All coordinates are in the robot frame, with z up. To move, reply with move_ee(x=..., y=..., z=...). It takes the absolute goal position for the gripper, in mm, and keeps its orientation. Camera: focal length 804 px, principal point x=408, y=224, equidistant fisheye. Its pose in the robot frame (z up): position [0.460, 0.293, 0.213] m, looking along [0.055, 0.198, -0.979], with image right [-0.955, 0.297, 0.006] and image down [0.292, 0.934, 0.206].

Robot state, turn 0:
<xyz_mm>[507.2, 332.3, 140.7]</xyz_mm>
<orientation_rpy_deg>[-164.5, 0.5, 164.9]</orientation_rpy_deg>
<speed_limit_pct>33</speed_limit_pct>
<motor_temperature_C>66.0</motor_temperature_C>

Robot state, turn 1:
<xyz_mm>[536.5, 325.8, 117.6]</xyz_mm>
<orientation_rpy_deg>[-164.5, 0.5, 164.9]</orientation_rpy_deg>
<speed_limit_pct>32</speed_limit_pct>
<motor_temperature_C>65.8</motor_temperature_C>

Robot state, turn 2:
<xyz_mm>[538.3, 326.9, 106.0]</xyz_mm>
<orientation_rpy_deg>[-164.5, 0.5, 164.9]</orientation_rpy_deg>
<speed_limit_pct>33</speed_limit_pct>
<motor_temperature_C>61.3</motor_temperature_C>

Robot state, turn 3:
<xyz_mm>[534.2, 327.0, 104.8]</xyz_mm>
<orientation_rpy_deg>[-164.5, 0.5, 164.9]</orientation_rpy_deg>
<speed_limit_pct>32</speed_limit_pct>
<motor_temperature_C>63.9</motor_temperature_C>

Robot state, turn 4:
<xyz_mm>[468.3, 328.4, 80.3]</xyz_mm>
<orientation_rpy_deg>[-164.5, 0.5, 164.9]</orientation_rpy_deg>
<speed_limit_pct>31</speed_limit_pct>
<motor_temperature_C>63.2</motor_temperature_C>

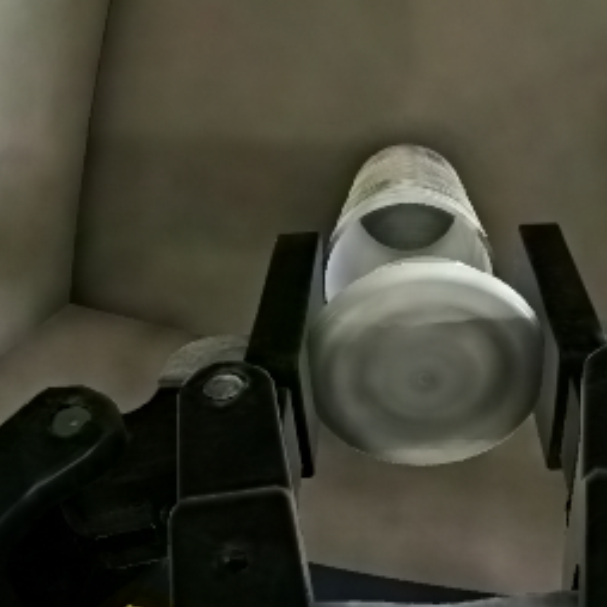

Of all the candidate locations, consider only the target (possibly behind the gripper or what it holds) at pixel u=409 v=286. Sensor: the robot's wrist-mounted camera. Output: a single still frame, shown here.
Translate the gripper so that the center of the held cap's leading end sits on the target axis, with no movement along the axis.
move_ee(x=468.9, y=323.7, z=80.3)
